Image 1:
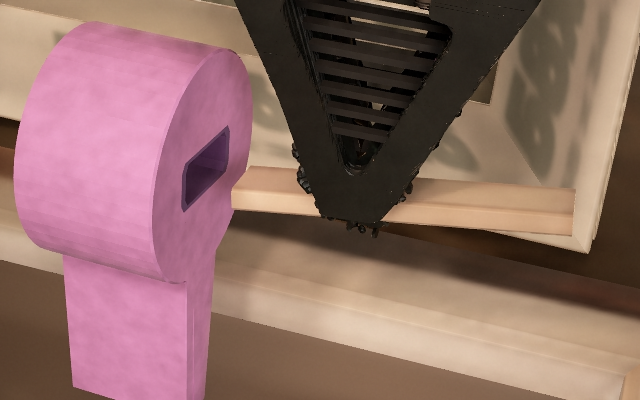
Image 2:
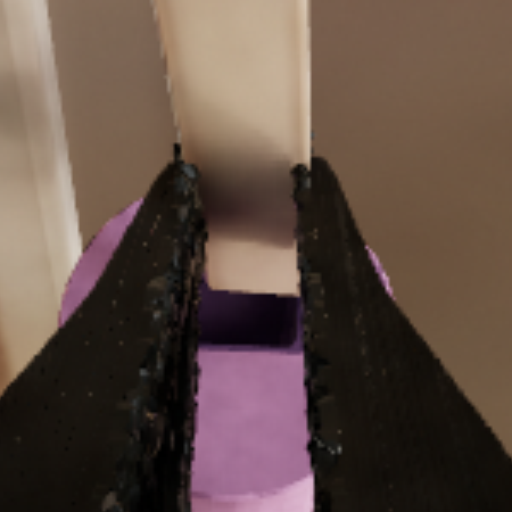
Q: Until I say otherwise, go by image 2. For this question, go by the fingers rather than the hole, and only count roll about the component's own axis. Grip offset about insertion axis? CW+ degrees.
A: +6°
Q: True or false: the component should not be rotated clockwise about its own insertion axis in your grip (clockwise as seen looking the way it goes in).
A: True
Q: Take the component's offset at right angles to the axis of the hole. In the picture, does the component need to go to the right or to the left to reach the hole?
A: It needs to go to the left.
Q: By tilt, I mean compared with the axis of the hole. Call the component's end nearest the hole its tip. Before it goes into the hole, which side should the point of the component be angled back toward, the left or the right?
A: It should be angled back toward the left.
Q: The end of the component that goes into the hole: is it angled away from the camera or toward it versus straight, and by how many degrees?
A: Away from the camera, 7°
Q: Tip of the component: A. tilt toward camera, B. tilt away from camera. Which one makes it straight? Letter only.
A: A
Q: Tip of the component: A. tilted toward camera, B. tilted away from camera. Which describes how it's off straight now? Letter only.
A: B
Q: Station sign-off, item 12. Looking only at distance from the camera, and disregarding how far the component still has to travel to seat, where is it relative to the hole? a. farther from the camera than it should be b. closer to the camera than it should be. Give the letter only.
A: a
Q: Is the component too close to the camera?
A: No.
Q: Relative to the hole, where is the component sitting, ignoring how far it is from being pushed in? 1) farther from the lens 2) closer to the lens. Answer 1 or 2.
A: 1
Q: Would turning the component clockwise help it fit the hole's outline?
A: No.
